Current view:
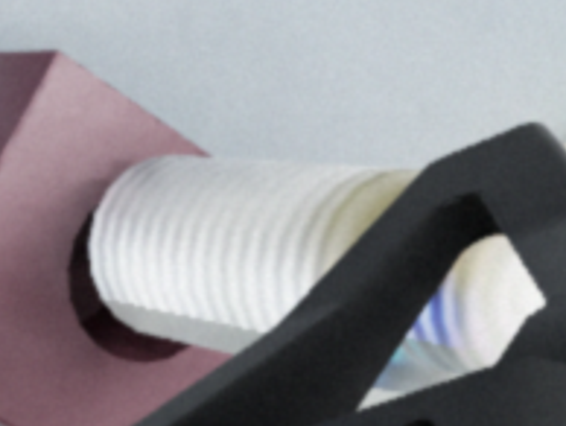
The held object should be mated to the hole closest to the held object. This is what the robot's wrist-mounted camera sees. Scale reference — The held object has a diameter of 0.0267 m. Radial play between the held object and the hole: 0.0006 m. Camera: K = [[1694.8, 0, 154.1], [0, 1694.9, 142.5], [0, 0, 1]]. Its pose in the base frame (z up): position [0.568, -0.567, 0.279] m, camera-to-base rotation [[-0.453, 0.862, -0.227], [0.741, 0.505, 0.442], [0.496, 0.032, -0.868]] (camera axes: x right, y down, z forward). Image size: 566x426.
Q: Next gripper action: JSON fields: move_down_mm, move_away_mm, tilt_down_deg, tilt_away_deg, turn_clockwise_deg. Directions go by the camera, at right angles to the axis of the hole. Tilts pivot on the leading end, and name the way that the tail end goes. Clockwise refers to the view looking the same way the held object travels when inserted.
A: {"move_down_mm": 4.4, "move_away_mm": 2.2, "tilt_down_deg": 1, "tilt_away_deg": -1, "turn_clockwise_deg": 0}
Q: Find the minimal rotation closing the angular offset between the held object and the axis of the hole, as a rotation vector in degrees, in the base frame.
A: [1, 1, 0]
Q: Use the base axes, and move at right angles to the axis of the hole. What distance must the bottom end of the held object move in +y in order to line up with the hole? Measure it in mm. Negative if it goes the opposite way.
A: +3.5
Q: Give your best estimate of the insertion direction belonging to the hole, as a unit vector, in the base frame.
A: [0.00, 0.00, -1.00]
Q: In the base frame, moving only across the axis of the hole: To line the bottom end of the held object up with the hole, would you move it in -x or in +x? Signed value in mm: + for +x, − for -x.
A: +3.4
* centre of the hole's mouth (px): (149, 271)
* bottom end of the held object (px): (161, 244)
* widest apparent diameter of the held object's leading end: 172 px
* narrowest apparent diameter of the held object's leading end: 146 px
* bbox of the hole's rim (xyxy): [68, 181, 226, 361]
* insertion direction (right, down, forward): [-0.50, -0.03, 0.87]
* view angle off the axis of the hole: 30°
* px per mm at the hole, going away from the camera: 5.6
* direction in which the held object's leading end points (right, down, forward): [-0.51, -0.02, 0.86]
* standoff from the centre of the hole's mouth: 5.7 mm
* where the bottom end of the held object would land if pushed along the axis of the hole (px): (142, 241)
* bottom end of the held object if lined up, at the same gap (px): (168, 275)
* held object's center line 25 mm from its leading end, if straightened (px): (252, 259)
